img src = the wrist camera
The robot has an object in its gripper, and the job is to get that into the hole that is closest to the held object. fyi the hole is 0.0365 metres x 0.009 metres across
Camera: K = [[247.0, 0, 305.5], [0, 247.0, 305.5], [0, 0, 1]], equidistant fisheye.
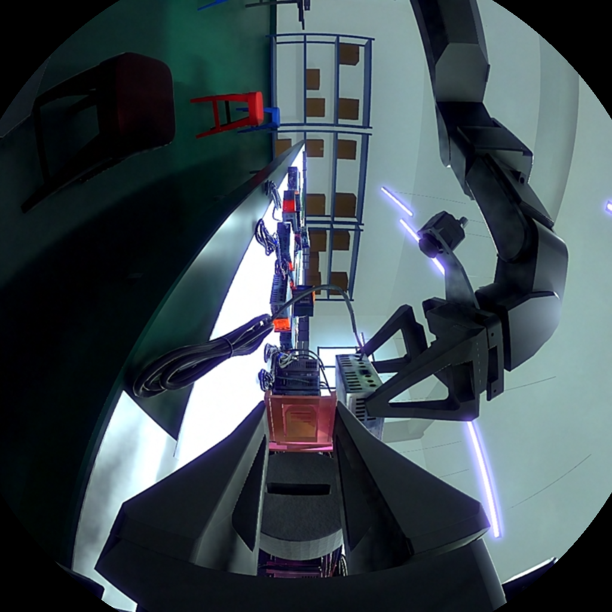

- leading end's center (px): [301, 448]
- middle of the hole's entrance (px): [297, 489]
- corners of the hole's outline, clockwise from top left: [266, 482], [330, 483], [331, 495], [264, 493]
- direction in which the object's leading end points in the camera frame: [0.00, 0.94, 0.34]
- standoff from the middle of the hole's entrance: 33.3 mm
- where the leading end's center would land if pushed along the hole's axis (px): [301, 489]
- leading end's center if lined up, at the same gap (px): [297, 448]
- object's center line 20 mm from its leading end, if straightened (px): [301, 416]
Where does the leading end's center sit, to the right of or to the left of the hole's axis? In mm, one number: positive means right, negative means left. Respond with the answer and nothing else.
2.0
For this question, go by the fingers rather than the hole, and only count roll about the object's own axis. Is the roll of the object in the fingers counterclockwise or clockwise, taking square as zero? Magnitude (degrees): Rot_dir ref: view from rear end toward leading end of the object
2 deg clockwise
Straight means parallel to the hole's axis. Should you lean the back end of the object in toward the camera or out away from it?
away
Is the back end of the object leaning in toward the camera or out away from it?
toward
